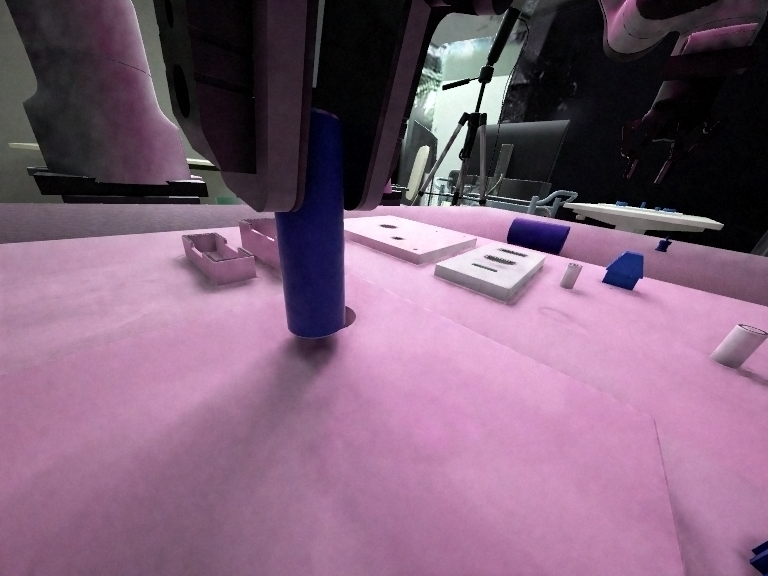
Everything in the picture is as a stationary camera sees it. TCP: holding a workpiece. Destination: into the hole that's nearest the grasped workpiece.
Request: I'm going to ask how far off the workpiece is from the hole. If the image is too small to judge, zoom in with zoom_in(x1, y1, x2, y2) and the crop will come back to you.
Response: zoom_in(70, 80, 450, 460)
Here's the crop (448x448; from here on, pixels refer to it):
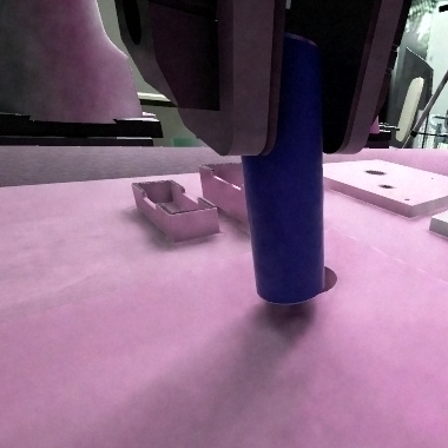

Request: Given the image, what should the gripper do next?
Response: Swing the workpiece's top 3° right and 4° closer to the camera, pivoting on its bottom. Move the workpiece 4.0 mm right and 11.0 mm farther from the camera. Then slide it straight in.

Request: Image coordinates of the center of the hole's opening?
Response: (307, 277)

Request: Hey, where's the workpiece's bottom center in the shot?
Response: (291, 288)

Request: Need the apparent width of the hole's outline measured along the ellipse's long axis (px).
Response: 59 px

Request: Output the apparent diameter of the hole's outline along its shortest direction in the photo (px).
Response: 31 px

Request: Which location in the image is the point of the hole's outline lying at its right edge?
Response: (336, 276)

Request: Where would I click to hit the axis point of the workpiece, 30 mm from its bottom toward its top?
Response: (283, 155)

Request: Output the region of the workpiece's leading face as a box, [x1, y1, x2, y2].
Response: [256, 273, 324, 307]

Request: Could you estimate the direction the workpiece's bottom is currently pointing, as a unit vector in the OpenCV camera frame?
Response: [-0.05, 0.93, 0.37]

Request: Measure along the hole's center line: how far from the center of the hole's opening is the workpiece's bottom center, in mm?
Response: 4.1 mm

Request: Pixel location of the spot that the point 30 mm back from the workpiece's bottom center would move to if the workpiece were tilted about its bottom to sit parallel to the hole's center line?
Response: (289, 157)

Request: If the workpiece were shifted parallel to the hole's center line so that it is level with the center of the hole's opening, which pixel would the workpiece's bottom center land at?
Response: (291, 302)
